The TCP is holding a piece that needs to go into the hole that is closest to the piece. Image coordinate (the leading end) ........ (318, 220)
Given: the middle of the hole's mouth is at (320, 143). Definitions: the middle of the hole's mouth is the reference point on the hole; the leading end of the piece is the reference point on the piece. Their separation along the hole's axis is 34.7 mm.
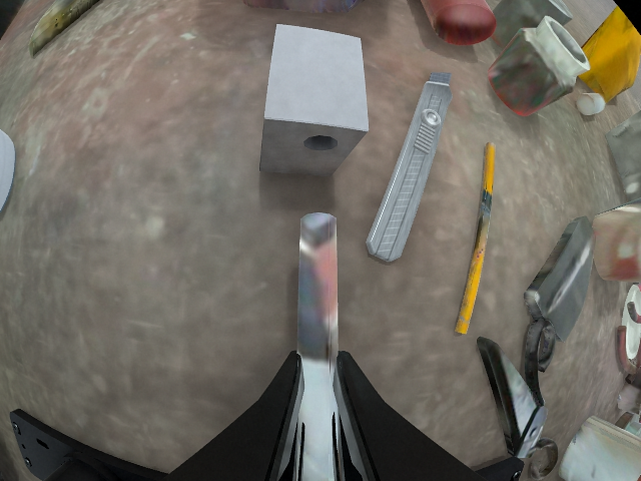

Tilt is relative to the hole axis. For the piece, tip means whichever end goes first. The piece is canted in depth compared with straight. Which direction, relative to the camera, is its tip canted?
Away from the camera
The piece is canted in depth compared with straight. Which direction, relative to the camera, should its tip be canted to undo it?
Toward the camera
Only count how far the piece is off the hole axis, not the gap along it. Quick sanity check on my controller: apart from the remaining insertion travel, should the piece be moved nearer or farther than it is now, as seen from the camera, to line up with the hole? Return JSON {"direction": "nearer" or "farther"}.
{"direction": "farther"}
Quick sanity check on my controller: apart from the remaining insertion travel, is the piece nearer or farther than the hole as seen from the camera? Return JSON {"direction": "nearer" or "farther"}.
{"direction": "nearer"}
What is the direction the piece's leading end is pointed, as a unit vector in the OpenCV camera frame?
[0.00, -0.92, 0.39]
